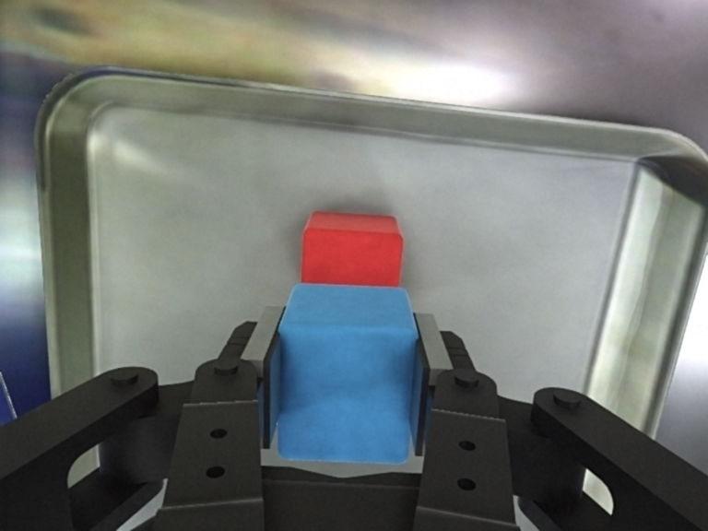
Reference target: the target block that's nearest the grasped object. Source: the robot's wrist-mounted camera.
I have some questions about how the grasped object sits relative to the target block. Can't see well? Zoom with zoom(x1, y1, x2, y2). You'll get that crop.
zoom(130, 130, 430, 430)
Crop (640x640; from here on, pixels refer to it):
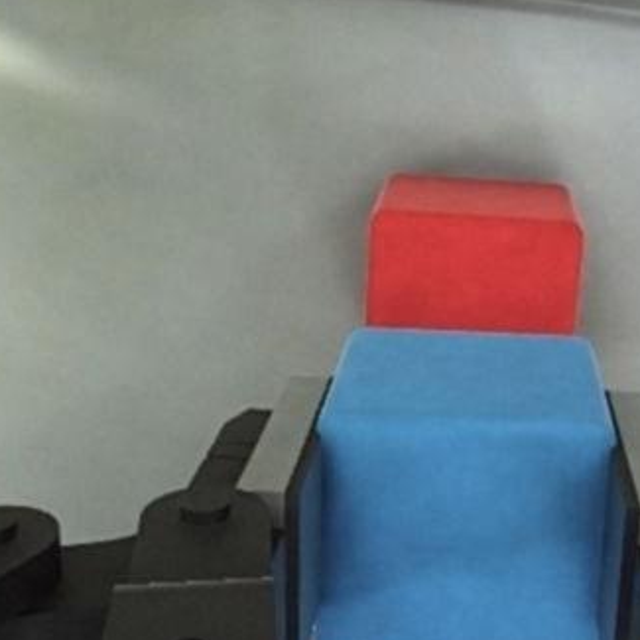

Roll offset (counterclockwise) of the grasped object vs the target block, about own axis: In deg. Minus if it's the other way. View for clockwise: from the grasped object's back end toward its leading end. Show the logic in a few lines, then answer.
Across its leading end, its midline runs from [349, 447] to [582, 457]
Matched to the target block, that would run from [349, 444] to [582, 460]
So it's rolled about 2° counterclockwise
Answer: 2

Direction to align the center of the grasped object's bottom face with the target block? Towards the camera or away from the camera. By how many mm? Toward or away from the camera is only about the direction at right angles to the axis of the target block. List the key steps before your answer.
Leading end at [466, 452], target block at [470, 333]
Gap along the axis ≈ 32.3 mm
Pushed straight on, it lands at [469, 374]
Its miss has a component of 40.3 px away from the camera
Scale that way ≈ 5.54 px/mm
Offset = 40.3 / 5.54 = 7.3 mm
Answer: 7.3 mm towards

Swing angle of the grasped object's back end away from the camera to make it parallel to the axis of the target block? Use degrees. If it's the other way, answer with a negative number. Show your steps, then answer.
Leading end at [466, 452]
30 mm back along its center line: [461, 554]
If it were straight, that would be at [462, 555]
The difference has a component of 1.0 px towards the camera
At about 7.43 px/mm, that's 1.0 / 7.43 = 0.1 mm
Its back end leans asin(0.1 / 30) = 0° that way
Answer: 0

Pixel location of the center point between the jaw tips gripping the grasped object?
[465, 470]

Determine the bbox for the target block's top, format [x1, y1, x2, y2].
[362, 214, 584, 446]

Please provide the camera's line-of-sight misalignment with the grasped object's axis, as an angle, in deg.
24

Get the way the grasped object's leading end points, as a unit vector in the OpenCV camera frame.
[0.01, -0.28, 0.96]

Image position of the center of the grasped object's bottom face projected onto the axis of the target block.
[467, 405]

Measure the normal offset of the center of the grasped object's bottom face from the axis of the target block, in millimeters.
7.3
